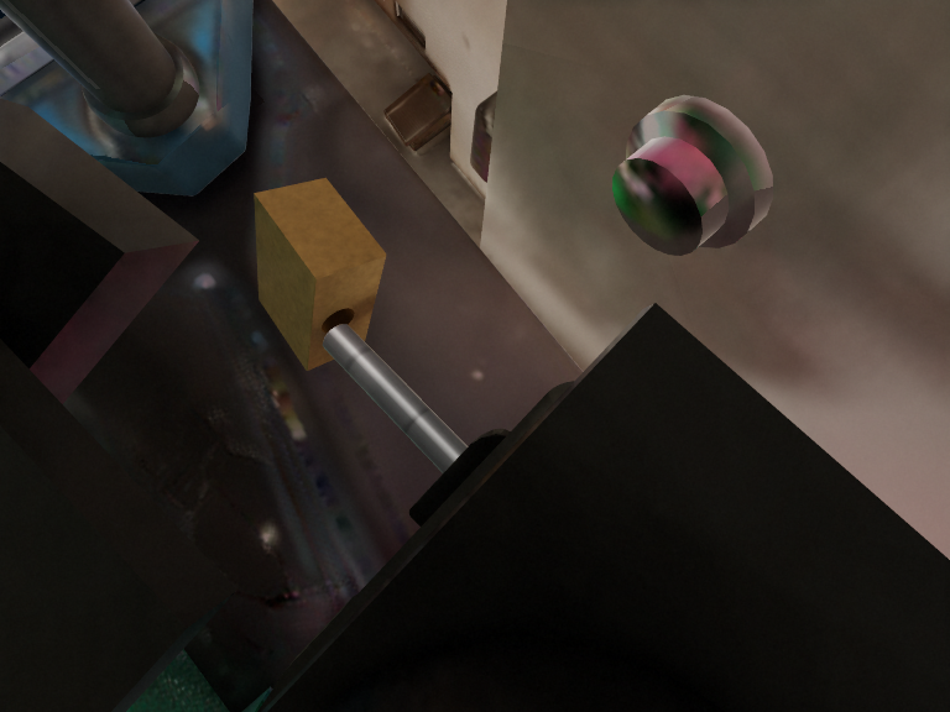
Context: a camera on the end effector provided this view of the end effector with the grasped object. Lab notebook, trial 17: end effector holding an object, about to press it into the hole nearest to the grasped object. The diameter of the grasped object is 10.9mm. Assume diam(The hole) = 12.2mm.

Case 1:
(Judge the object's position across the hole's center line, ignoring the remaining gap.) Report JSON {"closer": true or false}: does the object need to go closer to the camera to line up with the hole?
{"closer": true}
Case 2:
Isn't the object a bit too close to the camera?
No
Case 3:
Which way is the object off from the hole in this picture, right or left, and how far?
Left, 3.6 mm
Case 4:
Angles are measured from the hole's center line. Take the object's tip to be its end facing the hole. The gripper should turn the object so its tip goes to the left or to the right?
So the tip goes to the right.
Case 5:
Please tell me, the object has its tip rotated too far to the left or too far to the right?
Too far to the left.
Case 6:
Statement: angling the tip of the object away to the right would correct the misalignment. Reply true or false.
true
